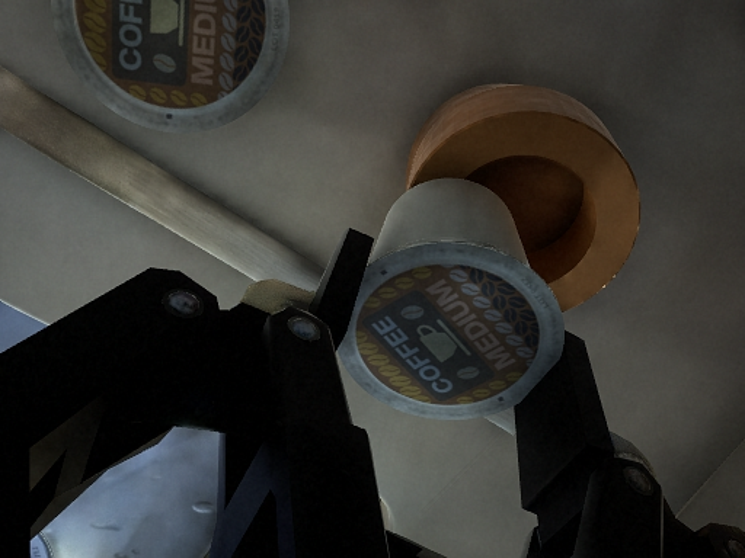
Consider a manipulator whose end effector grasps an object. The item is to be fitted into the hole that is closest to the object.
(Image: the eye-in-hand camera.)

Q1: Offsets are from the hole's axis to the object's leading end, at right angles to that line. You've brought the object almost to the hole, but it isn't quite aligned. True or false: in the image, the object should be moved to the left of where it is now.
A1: False
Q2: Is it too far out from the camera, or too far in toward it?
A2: Too far out from the camera, 0.8 mm.
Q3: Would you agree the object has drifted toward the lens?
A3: No
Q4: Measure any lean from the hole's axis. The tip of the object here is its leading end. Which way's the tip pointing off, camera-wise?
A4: Toward the camera.
